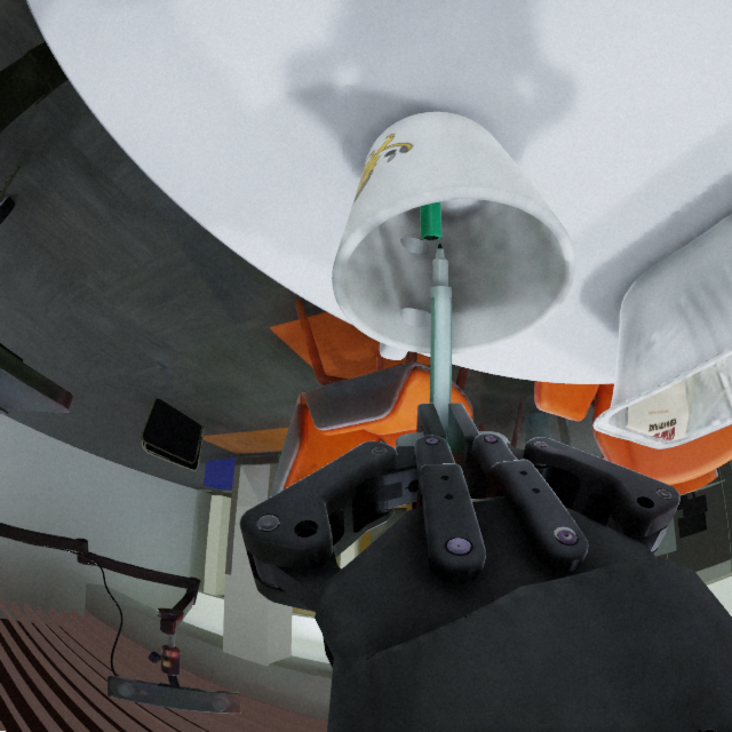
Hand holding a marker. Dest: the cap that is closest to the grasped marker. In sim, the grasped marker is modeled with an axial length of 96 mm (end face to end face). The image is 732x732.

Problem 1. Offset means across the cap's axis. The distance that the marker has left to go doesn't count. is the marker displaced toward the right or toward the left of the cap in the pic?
toward the right
